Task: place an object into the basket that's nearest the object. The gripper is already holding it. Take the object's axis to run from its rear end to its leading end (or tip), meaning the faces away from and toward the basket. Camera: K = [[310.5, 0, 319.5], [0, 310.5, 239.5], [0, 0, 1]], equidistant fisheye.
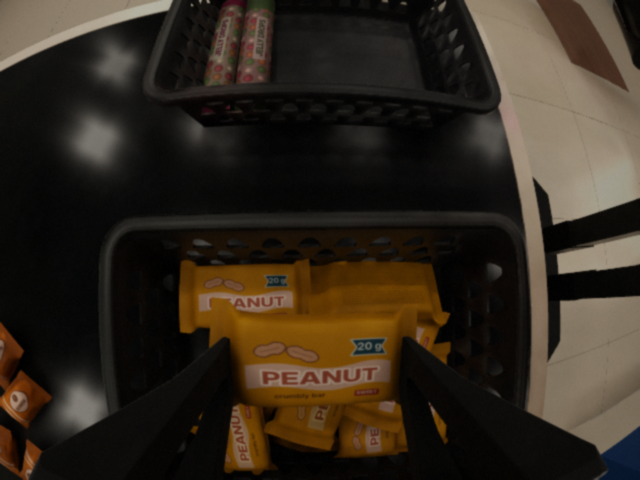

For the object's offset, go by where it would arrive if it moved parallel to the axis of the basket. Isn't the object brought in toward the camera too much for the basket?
Yes
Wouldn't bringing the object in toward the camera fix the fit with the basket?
No
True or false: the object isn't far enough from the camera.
True
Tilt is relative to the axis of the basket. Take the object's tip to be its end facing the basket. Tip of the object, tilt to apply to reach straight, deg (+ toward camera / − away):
-13°
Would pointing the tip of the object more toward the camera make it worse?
Yes
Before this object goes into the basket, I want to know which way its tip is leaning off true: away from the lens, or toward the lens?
Toward the lens
